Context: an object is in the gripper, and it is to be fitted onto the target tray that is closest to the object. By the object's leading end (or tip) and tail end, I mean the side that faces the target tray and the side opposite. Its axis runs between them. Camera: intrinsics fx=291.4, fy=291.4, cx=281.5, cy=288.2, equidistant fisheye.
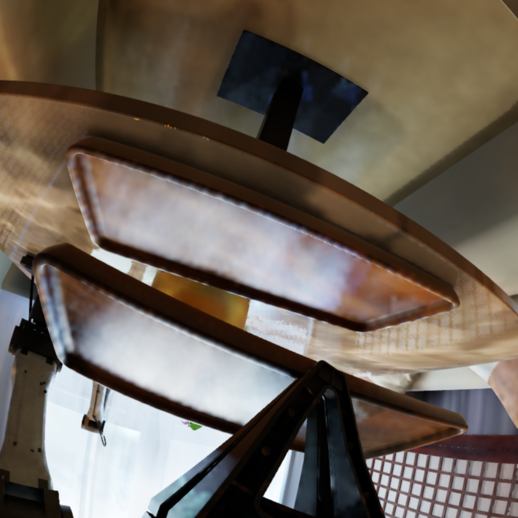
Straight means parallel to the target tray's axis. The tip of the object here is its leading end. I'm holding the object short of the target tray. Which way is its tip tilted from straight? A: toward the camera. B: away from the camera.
B
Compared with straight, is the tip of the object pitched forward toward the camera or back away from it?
The tip is pitched back away from the camera.
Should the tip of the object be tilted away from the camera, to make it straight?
No
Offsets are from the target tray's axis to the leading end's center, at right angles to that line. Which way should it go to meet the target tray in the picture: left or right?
Left
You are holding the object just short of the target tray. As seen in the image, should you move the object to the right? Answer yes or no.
No
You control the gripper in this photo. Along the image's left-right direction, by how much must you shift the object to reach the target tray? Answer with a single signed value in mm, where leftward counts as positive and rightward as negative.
+15.3 mm
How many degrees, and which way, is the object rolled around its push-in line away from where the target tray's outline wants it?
4° clockwise.
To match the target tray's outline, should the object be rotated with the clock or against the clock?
against
